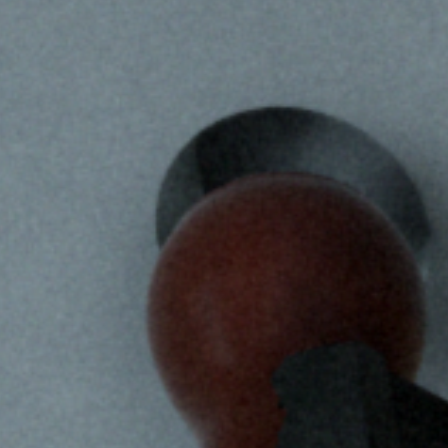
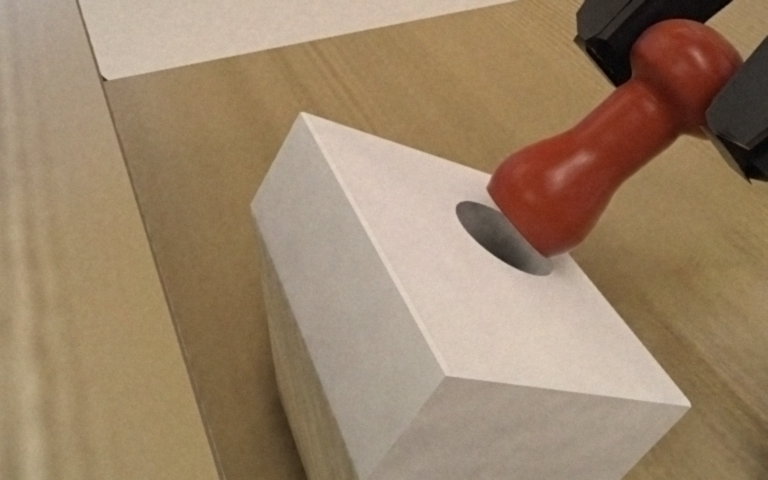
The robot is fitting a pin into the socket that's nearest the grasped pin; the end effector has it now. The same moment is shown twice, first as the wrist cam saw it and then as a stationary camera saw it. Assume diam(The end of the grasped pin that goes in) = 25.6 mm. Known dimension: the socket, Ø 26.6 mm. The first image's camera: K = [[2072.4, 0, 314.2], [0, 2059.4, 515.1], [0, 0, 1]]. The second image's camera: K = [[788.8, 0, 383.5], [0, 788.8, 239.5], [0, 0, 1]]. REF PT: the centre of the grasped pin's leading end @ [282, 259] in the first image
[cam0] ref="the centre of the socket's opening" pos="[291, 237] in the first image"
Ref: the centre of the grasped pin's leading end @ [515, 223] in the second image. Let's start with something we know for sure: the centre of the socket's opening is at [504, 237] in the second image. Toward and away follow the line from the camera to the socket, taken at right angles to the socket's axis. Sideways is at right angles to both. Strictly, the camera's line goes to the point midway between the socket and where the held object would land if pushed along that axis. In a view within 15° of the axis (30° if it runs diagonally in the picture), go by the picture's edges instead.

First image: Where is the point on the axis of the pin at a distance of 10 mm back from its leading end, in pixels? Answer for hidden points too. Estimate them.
[288, 332]

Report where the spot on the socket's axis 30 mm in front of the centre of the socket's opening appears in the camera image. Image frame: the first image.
[221, 398]

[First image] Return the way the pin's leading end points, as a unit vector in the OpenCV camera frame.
[-0.06, -0.75, 0.66]

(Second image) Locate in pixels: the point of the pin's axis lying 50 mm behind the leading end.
[696, 73]

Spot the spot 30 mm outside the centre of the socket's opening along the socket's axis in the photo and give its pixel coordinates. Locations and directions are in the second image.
[582, 130]

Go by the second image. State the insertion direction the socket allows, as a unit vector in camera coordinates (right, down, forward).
[-0.49, 0.76, 0.42]

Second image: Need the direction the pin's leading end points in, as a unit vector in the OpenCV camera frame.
[-0.74, 0.64, 0.22]

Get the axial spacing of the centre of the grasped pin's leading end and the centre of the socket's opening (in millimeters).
4.3 mm

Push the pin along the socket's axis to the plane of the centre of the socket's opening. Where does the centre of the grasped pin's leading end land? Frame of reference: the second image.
[505, 237]

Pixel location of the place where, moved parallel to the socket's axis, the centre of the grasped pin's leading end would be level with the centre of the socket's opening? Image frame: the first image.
[291, 239]

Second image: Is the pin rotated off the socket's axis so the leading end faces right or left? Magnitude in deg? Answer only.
left, 14 degrees

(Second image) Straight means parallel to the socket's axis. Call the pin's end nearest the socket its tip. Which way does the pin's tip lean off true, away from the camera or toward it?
Toward

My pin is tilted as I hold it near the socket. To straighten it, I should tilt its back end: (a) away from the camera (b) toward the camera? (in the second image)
b

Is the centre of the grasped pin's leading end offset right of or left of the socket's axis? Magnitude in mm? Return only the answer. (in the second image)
right, 0.2 mm

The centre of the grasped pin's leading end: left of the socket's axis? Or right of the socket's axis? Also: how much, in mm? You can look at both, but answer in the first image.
0.0 mm

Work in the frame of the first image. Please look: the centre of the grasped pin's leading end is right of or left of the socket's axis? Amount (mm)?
0.0 mm
